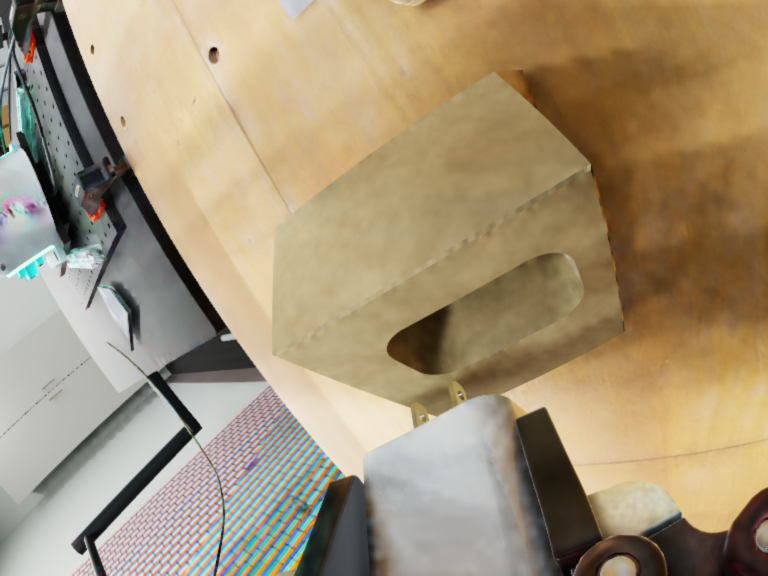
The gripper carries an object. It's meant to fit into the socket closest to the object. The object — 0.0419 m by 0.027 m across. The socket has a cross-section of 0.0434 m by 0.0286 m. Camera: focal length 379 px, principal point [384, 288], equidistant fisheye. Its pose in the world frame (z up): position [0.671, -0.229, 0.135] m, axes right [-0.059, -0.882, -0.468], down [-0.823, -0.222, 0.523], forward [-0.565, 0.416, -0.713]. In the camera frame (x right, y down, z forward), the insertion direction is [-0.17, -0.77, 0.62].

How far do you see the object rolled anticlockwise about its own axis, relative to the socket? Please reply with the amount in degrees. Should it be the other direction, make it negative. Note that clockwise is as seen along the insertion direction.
3.9

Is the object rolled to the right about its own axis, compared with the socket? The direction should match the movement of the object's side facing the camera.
No

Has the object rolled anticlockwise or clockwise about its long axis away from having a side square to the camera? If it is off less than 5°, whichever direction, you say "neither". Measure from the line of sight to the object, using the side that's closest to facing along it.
Anticlockwise

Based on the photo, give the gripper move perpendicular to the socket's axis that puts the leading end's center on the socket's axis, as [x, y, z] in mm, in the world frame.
[29.0, -12.6, 1.7]

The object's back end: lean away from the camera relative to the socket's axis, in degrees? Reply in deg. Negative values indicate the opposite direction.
-14.8

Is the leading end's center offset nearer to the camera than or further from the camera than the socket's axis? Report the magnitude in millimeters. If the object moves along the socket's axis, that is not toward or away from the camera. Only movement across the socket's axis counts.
27 mm further

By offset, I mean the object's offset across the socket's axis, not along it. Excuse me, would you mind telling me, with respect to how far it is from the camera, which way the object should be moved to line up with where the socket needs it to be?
Nearer the camera

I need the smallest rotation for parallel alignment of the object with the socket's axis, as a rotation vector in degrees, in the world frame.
[4, -12, -7]

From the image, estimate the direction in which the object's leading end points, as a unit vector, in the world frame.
[0.05, 0.54, -0.84]

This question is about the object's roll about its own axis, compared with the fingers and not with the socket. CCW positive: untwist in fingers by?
-12.5°
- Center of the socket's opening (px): [490, 324]
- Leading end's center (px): [436, 394]
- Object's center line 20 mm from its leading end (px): [450, 458]
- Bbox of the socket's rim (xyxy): [387, 253, 584, 374]
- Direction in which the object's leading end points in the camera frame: [-0.08, -0.60, 0.80]
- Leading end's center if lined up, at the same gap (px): [492, 330]
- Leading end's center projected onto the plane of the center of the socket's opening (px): [435, 389]
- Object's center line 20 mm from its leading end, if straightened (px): [453, 463]
